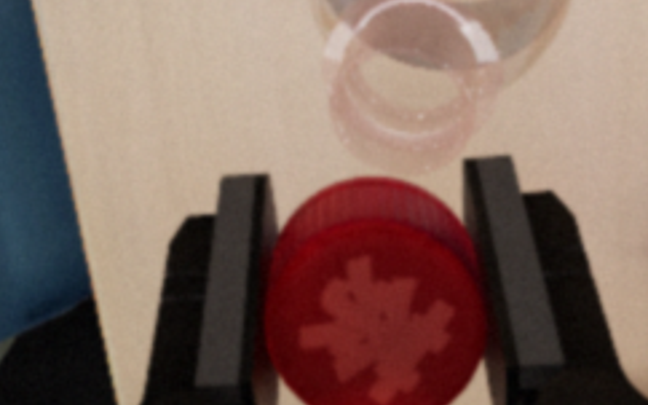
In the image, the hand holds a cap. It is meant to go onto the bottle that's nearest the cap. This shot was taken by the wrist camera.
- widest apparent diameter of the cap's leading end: 207 px
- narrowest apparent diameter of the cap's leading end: 196 px
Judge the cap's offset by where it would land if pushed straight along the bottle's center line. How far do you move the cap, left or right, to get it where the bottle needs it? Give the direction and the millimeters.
1.8 mm left
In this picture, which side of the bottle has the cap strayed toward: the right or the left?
It has strayed toward the right.
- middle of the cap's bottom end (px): (373, 275)
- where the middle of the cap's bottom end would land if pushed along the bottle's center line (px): (402, 149)
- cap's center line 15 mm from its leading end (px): (376, 324)
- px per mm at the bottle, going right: 5.9
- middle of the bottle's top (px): (400, 112)
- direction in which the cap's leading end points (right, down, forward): [0.05, -0.13, 0.99]
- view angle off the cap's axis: 23.5°
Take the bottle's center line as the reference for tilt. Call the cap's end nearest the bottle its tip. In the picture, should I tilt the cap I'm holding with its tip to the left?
No
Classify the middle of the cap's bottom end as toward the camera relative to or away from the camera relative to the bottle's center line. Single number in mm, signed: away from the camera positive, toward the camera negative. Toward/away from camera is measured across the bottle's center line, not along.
6.9
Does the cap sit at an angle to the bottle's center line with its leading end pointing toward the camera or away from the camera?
away
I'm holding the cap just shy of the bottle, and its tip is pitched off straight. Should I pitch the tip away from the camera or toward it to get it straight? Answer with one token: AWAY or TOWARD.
TOWARD
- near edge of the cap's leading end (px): (394, 177)
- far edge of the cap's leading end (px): (354, 370)
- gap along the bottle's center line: 35.0 mm
